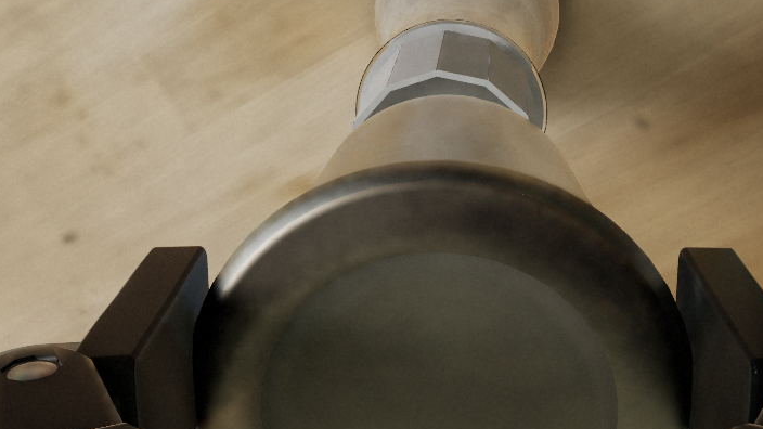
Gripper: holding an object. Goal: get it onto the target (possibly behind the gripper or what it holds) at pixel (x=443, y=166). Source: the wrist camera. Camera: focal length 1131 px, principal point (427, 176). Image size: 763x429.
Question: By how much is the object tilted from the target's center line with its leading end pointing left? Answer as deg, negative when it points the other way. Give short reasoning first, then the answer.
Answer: Leading end at (448, 223)
50 mm back along its center line: (441, 363)
If it were straight, that would be at (431, 359)
The difference has a component of 9.7 px right
At about 7.32 px/mm, that's 9.7 / 7.32 = 1.3 mm
Its back end leans asin(1.3 / 50) = 1° that way, so its leading end points left
Answer: 1
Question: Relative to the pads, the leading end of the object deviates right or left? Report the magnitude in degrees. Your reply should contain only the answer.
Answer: Right, 1°
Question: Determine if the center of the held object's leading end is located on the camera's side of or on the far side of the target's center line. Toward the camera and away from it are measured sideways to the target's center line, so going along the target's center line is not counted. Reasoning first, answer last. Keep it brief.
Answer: Leading end at (448, 223), target at (443, 166)
Gap along the axis ≈ 42.3 mm
Pushed straight on, it lands at (456, 149)
Its miss has a component of 18.2 px towards the camera
Scale that way ≈ 4.43 px/mm
Offset = 18.2 / 4.43 = 4.1 mm
Answer: Camera's side
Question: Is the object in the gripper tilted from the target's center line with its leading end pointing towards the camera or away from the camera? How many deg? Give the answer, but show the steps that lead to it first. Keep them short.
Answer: If it were straight, the object would be seen about 22° from end-on
It's seen about 23° from end-on
Its back end leans 23 - 22 = 1° away from the camera, so its leading end points towards the camera
Answer: Towards, 1°
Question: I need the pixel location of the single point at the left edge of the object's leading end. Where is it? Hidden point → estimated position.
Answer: (314, 206)
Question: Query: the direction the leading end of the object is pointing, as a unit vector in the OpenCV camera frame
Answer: [0.04, -0.34, 0.94]
